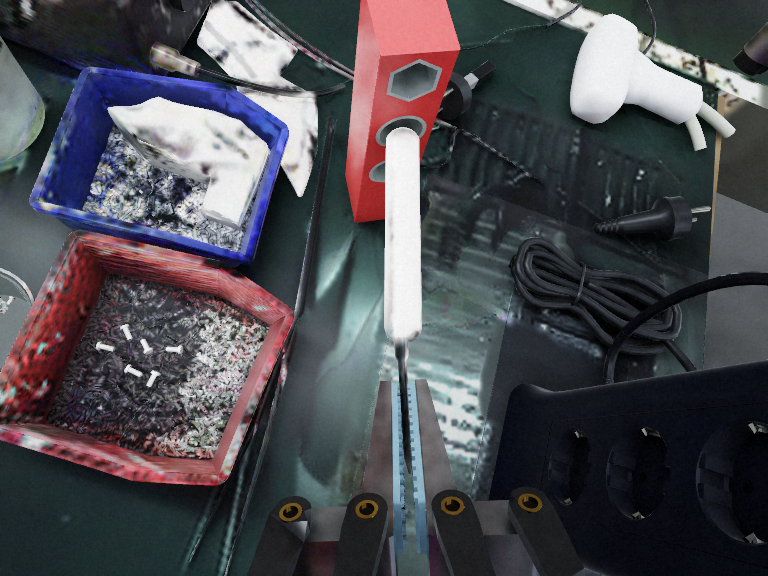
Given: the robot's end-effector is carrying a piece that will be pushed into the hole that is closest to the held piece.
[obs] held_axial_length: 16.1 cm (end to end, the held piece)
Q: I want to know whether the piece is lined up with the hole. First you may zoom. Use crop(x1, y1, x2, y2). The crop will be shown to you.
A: crop(340, 90, 490, 240)
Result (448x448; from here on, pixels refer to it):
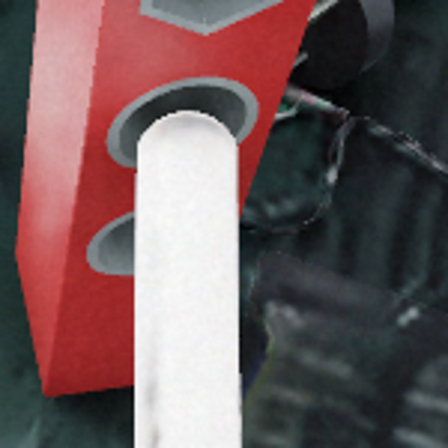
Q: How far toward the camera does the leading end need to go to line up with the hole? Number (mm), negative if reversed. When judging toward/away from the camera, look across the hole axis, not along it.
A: -1
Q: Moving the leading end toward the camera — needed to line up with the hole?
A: no
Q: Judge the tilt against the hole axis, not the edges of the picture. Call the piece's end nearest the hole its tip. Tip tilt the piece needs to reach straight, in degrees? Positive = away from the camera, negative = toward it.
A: -6°
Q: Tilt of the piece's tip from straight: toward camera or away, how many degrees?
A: Away, 6°
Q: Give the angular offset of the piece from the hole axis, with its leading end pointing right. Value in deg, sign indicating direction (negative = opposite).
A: +11
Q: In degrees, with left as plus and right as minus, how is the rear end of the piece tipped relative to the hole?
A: +11°
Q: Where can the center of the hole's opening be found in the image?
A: (181,127)
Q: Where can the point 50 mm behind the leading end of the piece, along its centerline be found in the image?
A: (189,396)
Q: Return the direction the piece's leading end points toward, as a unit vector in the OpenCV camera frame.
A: [0.00, -0.94, 0.34]
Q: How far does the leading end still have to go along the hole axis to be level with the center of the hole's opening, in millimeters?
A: 3 mm
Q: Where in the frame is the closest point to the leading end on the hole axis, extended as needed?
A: (185,140)
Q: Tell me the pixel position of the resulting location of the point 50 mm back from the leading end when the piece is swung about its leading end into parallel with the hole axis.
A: (251,400)
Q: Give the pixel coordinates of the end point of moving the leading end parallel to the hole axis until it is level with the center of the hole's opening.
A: (182,122)
